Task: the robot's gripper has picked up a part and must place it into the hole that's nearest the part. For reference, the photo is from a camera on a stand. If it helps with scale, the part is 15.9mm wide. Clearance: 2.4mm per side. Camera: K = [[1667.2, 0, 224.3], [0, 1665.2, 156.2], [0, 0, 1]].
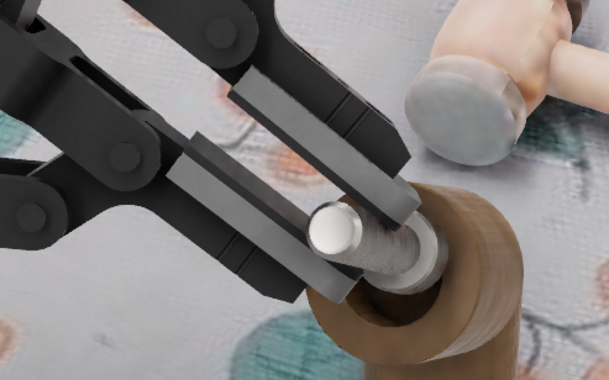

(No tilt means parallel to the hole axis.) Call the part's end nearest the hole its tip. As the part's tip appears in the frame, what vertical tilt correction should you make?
Tip tilted up
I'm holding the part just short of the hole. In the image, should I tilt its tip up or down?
Up
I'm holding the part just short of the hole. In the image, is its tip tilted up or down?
Down
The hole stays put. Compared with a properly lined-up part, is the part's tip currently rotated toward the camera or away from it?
The tip is rotated 2.9° away from the camera.
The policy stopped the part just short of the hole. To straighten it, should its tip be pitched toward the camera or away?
Its tip should be pitched toward the camera.
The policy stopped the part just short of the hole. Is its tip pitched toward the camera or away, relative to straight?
Its tip is pitched away from the camera.
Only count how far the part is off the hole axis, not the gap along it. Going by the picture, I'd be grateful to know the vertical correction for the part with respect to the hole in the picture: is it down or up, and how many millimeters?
Down, 3.8 mm
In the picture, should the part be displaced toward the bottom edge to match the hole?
Yes
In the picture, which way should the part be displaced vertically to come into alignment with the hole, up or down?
Down
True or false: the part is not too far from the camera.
True
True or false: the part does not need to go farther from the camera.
False
